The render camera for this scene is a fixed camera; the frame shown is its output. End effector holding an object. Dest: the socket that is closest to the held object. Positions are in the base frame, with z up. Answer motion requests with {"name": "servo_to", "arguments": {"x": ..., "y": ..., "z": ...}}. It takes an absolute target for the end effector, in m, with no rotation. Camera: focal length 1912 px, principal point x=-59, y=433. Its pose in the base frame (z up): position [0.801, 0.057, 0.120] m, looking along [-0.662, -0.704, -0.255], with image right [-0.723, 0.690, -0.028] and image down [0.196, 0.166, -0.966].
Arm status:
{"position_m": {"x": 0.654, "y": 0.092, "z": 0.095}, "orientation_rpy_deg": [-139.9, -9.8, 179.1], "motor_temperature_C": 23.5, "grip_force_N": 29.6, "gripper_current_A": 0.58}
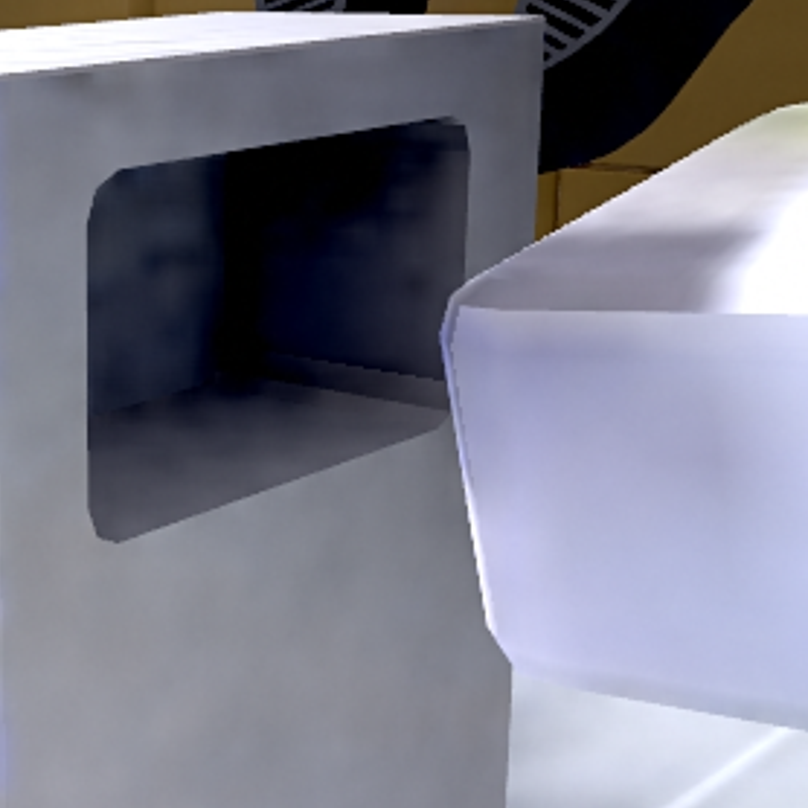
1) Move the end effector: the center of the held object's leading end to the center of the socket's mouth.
{"name": "servo_to", "arguments": {"x": 0.654, "y": 0.059, "z": 0.095}}
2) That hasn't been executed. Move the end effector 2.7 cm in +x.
{"name": "servo_to", "arguments": {"x": 0.681, "y": 0.092, "z": 0.095}}
